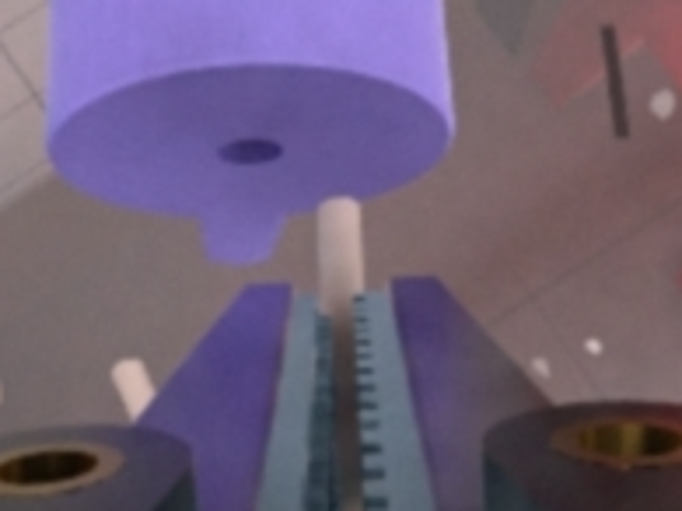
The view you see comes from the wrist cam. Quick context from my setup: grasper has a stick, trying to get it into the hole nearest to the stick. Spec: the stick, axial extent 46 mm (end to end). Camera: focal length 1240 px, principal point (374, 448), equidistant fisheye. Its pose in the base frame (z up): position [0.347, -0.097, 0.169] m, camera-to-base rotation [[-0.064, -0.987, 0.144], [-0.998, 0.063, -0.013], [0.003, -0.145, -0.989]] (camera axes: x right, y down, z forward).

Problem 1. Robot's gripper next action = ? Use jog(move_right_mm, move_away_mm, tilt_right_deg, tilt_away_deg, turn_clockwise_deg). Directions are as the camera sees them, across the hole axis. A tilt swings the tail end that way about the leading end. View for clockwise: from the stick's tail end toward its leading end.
jog(-8.7, 3.4, 1, 1, 0)
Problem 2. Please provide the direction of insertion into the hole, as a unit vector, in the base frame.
[1.00, 0.00, 0.00]
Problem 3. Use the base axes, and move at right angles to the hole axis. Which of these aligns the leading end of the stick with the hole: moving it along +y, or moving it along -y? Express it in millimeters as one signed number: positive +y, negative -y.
9
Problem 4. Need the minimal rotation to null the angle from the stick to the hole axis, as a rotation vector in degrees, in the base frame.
[0, -1, 1]
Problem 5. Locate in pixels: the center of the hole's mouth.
(250, 152)
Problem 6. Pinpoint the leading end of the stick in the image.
(338, 201)
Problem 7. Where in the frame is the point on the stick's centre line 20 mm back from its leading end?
(347, 397)
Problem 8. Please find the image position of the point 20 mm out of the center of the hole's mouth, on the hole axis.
(257, 337)
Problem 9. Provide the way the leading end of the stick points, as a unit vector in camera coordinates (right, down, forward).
[-0.05, -0.99, 0.16]
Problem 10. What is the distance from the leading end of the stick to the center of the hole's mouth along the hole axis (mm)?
7 mm
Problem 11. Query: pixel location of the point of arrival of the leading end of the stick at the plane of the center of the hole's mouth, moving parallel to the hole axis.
(334, 135)
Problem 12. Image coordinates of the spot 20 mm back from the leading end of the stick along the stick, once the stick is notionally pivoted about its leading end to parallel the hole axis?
(350, 398)
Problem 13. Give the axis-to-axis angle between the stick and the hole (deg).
1.4°
